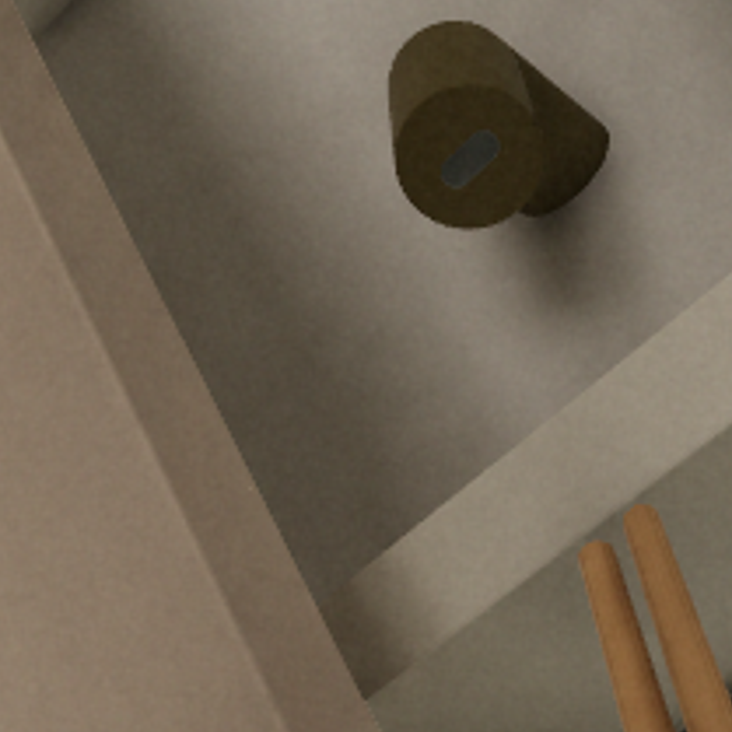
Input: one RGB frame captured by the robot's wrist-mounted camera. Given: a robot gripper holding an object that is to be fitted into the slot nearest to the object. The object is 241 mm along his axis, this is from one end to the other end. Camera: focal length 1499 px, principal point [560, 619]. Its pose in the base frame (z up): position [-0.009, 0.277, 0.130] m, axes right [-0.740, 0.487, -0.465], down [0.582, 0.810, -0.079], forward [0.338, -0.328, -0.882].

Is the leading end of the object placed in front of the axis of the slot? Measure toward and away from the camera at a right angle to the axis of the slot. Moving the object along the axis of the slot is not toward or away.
Yes
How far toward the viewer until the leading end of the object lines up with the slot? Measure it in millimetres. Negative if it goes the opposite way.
-6.3
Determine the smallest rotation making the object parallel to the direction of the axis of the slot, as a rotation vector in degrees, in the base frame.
[1, 1, -1]
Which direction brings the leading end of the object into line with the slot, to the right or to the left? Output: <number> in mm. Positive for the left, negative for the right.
+8.9
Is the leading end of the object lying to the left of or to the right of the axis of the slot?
Right
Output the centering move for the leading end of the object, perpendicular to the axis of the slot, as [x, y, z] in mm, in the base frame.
[10.8, 0.5, -0.8]
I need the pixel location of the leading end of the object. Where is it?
[617, 534]
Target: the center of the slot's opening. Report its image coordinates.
[469, 159]
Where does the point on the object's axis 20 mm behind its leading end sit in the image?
[649, 632]
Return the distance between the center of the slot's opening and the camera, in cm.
32.3 cm
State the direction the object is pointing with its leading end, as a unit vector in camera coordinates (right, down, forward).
[-0.15, -0.61, 0.78]
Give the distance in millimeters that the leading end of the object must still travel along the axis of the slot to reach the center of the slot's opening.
148.2 mm
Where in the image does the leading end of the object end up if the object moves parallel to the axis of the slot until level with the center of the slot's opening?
[505, 119]
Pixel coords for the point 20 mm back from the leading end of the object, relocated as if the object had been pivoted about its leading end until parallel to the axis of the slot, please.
[643, 632]
